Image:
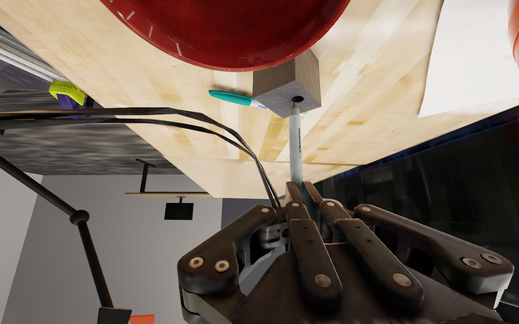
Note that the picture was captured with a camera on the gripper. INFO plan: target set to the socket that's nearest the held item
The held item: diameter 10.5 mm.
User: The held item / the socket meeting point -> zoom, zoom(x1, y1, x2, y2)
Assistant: zoom(230, 70, 330, 170)
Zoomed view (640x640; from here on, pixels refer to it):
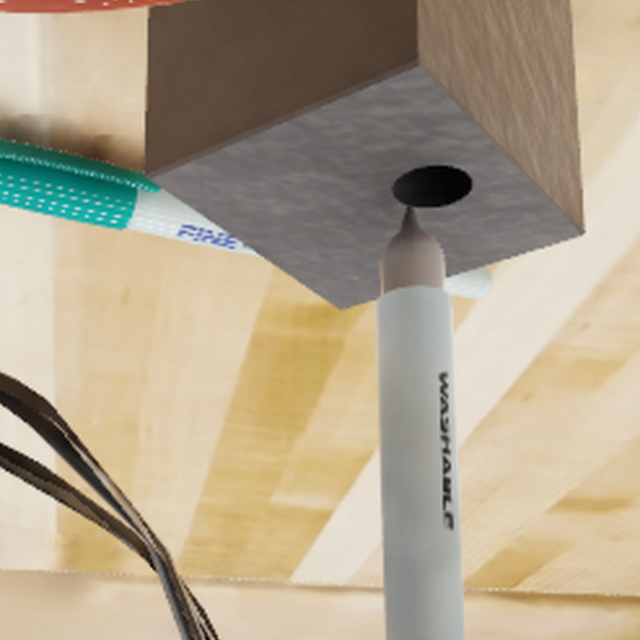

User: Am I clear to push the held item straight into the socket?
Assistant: No. Move the held item 0.0032 m right and 0.0020 m towards the camera. Then slide it straight in.

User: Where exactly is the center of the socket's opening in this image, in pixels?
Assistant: (432, 187)

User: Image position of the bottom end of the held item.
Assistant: (409, 206)

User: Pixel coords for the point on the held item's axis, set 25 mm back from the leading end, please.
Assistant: (415, 372)

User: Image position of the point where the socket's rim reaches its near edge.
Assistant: (432, 165)

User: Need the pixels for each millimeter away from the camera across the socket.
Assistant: 3.8

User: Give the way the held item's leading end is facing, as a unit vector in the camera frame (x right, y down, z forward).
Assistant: [0.01, -0.97, 0.23]

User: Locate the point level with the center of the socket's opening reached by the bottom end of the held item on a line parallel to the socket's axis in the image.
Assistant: (409, 196)

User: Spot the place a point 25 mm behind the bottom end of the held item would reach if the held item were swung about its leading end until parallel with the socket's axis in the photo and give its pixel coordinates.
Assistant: (414, 371)
